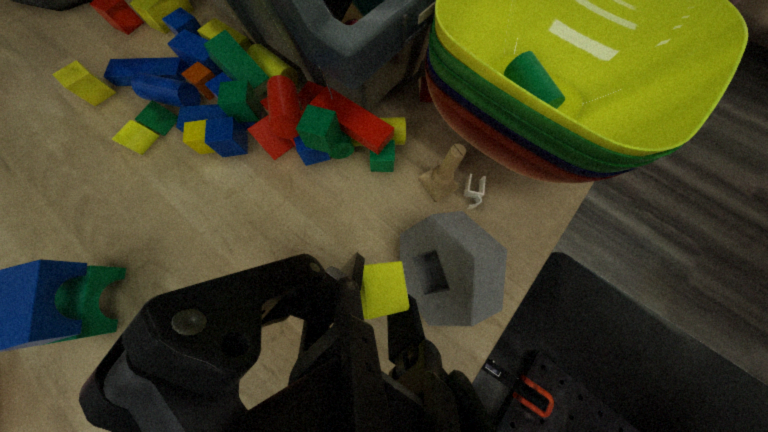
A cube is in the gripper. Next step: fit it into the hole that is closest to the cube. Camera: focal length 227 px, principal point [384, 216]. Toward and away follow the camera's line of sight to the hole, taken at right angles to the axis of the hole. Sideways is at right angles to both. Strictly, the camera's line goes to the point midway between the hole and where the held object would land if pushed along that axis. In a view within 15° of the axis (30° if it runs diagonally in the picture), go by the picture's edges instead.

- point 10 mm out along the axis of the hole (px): [419, 275]

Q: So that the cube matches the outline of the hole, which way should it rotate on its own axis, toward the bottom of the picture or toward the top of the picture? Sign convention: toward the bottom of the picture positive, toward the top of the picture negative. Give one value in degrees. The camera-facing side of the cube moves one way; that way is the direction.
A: -4
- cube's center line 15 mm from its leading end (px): [375, 289]

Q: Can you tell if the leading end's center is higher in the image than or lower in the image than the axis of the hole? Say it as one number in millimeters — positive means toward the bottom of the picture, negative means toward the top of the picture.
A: 2.0

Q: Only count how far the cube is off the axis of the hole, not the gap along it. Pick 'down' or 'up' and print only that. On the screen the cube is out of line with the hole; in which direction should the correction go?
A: up
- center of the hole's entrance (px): [429, 272]
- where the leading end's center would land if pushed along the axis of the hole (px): [430, 275]
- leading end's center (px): [394, 286]

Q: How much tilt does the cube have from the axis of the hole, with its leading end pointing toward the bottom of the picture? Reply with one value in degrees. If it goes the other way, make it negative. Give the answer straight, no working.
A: 6
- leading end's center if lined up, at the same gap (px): [393, 283]
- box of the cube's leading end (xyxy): [381, 260, 410, 309]
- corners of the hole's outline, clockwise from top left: [412, 257], [435, 248], [450, 290], [424, 294]

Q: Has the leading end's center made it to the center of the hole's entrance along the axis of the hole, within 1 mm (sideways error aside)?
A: no
